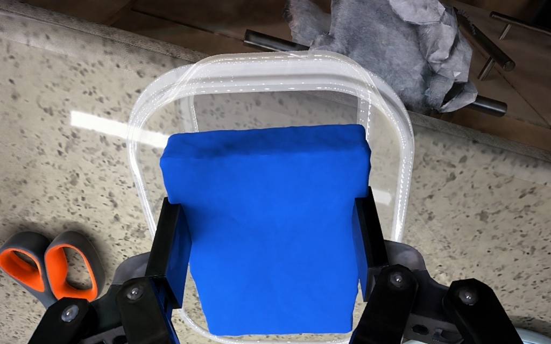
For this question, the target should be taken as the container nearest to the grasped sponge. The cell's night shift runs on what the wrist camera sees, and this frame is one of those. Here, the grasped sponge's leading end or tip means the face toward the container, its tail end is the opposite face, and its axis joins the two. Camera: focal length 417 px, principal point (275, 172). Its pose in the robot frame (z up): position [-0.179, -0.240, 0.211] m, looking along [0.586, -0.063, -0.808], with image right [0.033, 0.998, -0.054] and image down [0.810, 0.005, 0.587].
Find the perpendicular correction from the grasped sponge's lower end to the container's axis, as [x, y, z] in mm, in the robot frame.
[25.0, -1.7, 0.0]
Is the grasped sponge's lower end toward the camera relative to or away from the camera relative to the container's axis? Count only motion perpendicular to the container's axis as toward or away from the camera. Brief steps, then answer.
Leading end at (274, 233), container at (274, 247)
Gap along the axis ≈ 14.8 mm
Pushed straight in, it lands at (276, 211)
Its miss has a component of 36.3 px toward the camera
Scale that way ≈ 1.45 px/mm
Offset = 36.3 / 1.45 = 25.0 mm
=> Toward
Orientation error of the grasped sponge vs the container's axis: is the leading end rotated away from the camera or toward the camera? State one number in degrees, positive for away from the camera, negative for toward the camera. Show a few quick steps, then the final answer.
Leading end at (274, 233)
10 mm back along its center line: (274, 250)
If it were straight, that would be at (273, 249)
The difference has a component of 0.5 px away from the camera
At about 1.61 px/mm, that's 0.5 / 1.61 = 0.3 mm
Its tail end leans asin(0.3 / 10) = 2° that way, so its leading end points toward the camera
=> -2
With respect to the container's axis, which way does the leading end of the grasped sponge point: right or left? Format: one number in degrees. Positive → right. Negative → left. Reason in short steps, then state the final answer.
Leading end at (274, 233)
10 mm back along its center line: (274, 250)
If it were straight, that would be at (273, 249)
The difference has a component of 0.6 px right
At about 2.3 px/mm, that's 0.6 / 2.3 = 0.3 mm
Its tail end leans asin(0.3 / 10) = 2° that way, so its leading end points left
=> -2
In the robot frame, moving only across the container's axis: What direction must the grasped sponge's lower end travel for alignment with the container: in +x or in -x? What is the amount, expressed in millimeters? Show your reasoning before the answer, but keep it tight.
Move right ≈ 0.5 mm, along [0.09, 1.00, 0.00]
Move away from the camera ≈ 25.0 mm, along [1.00, -0.09, 0.00]
x: 0.5 × 0.09 + 25.0 × 1.0 = 25.0 mm
=> 25.0 mm +x
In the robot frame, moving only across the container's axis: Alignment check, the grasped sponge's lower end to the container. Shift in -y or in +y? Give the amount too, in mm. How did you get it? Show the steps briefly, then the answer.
Move right ≈ 0.5 mm, along [0.09, 1.00, 0.00]
Move away from the camera ≈ 25.0 mm, along [1.00, -0.09, 0.00]
y: 0.5 × 1.0 + 25.0 × -0.09 = -1.8 mm
=> 1.8 mm -y
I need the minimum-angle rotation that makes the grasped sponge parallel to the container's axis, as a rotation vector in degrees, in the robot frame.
[1, -2, 0]
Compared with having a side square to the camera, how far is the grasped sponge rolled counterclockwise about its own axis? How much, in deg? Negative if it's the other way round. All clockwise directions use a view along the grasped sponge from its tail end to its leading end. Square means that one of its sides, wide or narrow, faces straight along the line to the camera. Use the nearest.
5
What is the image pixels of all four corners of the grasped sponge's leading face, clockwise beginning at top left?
(167, 128), (365, 121), (350, 306), (213, 308)
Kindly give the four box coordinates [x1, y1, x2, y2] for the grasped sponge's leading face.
[167, 121, 365, 308]
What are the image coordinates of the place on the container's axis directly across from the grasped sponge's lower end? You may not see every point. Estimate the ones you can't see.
(273, 270)
